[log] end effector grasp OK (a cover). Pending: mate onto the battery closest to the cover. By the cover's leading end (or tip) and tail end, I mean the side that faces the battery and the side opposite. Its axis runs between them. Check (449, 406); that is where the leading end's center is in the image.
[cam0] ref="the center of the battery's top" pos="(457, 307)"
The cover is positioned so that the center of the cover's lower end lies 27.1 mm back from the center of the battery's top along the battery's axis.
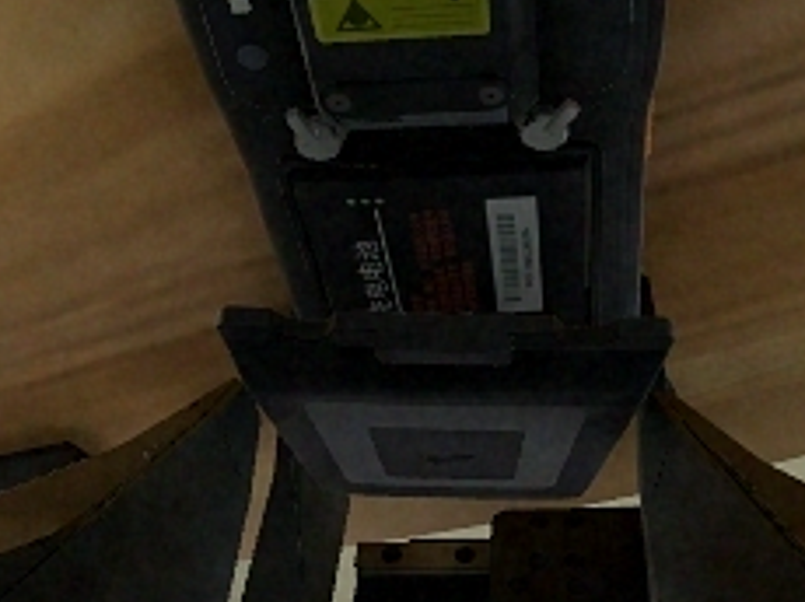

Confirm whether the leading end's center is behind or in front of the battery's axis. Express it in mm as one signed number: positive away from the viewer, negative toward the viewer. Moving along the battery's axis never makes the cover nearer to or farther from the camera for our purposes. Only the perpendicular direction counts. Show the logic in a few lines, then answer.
Leading end at (449, 406), battery at (457, 307)
Gap along the axis ≈ 27.1 mm
Pushed straight on, it lands at (455, 277)
Its miss has a component of 30.2 px toward the viewer
Scale that way ≈ 3.11 px/mm
Offset = 30.2 / 3.11 = 9.7 mm
Answer: -9.7
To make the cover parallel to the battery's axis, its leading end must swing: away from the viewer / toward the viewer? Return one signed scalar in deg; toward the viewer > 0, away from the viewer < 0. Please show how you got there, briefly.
If it were straight, the cover would be seen about 61° from end-on
It's seen about 75° from end-on
Its tail end leans 75 - 61 = 14° away from the viewer, so its leading end points toward the viewer
Answer: -14
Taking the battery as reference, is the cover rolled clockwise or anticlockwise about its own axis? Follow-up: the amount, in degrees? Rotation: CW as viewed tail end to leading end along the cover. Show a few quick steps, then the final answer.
Across its leading end, its midline runs from (273, 399) to (627, 408)
Matched to the battery, that would run from (277, 404) to (629, 403)
So it's rolled about 6° clockwise
Answer: clockwise, 6°
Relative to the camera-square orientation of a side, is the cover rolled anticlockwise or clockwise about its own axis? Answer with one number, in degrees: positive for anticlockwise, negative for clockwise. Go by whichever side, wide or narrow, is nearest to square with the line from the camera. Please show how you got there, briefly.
Across its leading end, its midline runs from (273, 399) to (627, 408)
Square to the camera, that would run from (272, 398) to (627, 409)
So it's rolled about 1° anticlockwise
Answer: 1
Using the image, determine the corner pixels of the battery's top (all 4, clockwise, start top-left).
(286, 183), (588, 171), (587, 398), (363, 403)
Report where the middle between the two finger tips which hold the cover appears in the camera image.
(446, 379)
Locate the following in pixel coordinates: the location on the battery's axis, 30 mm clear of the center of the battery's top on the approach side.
(451, 447)
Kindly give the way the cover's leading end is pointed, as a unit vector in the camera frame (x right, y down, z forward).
[0.01, -0.88, 0.48]
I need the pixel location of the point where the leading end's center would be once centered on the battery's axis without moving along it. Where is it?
(452, 433)
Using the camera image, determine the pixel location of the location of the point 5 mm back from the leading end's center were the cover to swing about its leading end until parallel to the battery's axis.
(448, 432)
